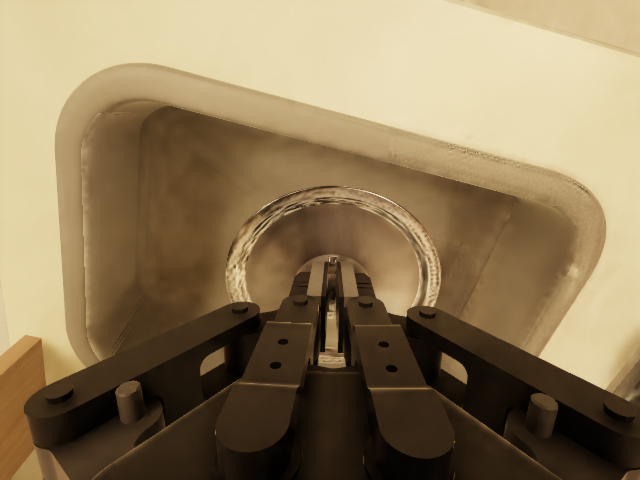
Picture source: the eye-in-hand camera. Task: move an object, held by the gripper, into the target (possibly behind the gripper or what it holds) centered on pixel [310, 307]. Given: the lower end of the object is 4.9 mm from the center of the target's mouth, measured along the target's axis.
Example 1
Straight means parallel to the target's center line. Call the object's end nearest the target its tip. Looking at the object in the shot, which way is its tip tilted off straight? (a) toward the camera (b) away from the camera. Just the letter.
a
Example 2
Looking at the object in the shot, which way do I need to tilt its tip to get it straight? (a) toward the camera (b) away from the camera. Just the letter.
b
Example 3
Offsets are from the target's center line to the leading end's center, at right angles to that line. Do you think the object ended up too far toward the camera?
Yes
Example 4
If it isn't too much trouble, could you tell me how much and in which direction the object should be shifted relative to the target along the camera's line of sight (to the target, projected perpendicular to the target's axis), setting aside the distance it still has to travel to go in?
18.0 mm away from the camera
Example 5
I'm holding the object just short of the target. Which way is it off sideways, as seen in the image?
Right.
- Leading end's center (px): [332, 283]
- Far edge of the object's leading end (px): [327, 349]
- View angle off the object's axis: 35 degrees
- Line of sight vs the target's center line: 35 degrees
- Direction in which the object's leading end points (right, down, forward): [0.04, -0.48, 0.88]
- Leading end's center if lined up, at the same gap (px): [309, 313]
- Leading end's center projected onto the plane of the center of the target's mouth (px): [332, 277]
